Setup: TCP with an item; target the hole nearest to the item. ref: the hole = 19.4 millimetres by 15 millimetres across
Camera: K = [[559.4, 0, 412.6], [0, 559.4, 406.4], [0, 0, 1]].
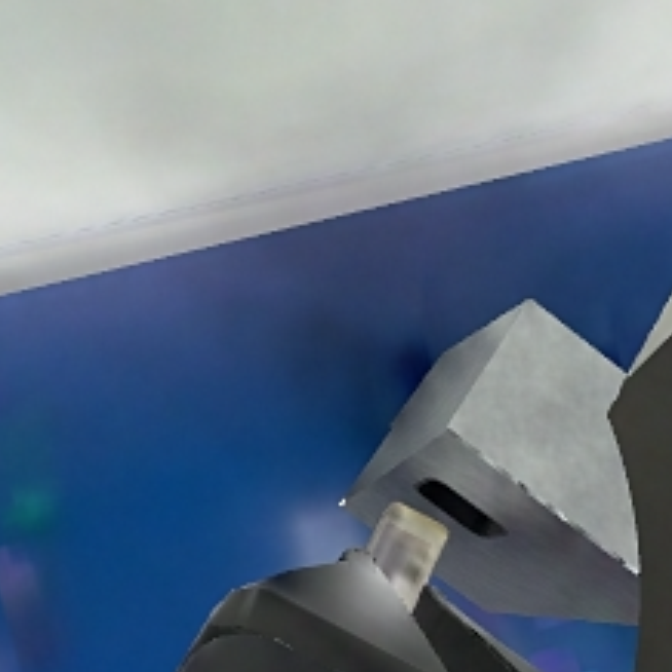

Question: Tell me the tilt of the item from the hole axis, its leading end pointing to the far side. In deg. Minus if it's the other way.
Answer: -0.9
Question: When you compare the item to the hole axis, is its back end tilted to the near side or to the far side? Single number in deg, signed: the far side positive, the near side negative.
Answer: 0.9
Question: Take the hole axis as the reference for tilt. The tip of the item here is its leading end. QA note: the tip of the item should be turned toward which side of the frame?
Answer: Right
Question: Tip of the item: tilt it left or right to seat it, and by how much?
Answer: Right by 6.6°
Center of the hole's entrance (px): (458, 509)
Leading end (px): (418, 515)
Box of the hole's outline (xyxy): [413, 477, 509, 537]
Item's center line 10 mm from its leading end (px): (398, 558)
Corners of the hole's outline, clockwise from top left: (413, 489), (435, 477), (509, 531), (479, 537)
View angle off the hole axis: 71.5°
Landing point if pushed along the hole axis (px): (433, 491)
